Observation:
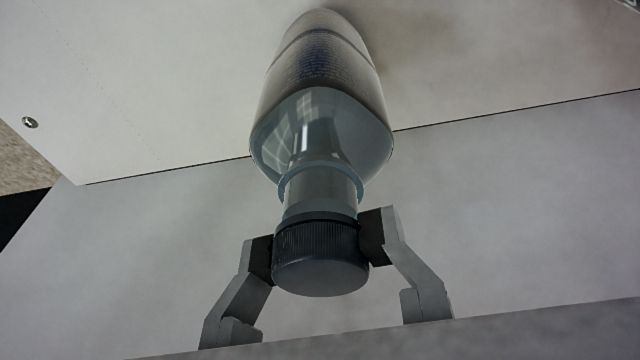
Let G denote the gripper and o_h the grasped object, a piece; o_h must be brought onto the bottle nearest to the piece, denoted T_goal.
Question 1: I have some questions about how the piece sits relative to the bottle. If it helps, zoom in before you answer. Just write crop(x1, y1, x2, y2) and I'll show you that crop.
crop(230, 160, 380, 310)
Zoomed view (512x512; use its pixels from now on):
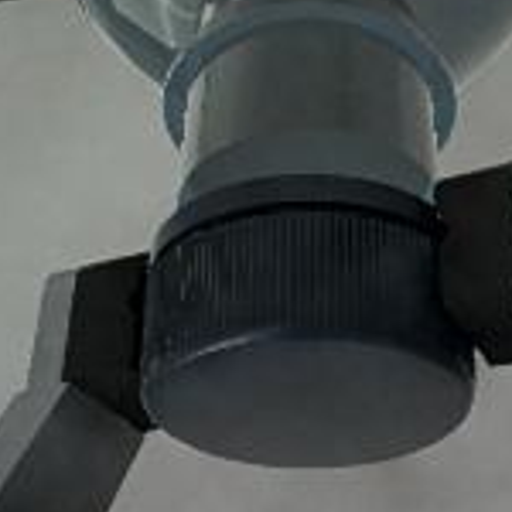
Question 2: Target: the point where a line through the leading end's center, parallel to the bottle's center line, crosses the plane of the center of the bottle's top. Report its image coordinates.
(308, 239)
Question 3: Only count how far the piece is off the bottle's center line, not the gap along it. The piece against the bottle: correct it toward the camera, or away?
toward the camera
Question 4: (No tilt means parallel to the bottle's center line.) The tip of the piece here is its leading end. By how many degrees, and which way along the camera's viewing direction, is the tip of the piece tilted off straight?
4° toward the camera
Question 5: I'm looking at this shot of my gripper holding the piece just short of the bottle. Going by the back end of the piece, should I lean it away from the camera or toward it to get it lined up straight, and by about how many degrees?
Toward the camera, 4°
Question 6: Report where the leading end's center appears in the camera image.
(308, 263)
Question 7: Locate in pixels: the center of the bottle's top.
(309, 215)
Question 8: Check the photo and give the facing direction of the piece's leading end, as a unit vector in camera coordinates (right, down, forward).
[0.00, -0.77, 0.64]
